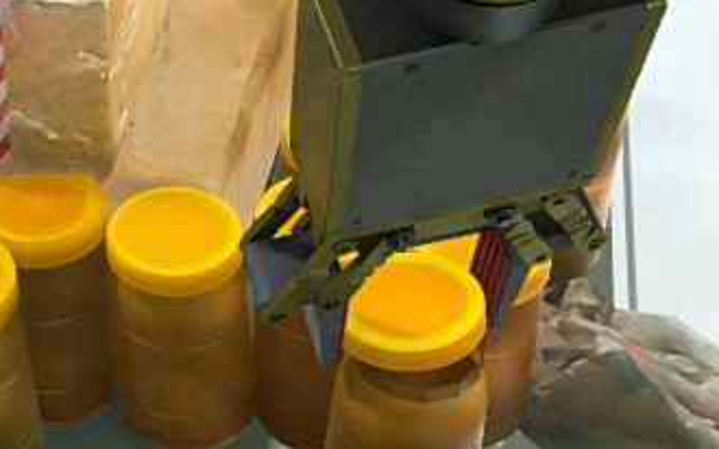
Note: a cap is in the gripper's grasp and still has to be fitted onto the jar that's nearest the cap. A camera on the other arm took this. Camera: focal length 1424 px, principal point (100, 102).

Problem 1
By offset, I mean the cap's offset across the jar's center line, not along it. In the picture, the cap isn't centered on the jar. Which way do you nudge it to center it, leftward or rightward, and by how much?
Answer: Rightward, 4.7 mm
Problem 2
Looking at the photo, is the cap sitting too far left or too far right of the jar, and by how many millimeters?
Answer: Too far left, 4.7 mm
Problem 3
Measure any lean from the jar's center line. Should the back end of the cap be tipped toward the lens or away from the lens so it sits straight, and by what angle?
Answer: Toward the lens, 4°
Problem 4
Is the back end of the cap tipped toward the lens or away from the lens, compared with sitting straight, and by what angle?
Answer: Away from the lens, 4°
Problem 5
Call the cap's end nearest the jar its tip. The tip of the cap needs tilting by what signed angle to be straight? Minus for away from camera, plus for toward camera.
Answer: -4°
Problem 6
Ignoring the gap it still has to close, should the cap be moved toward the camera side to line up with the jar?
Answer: Yes
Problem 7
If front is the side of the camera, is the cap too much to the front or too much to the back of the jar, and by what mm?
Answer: Too much to the back, 2.9 mm.
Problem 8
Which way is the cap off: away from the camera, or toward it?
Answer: away
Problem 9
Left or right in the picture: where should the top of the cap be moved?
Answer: Right
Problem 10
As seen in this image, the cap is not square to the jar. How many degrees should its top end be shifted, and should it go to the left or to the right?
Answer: 7 degrees, to the right
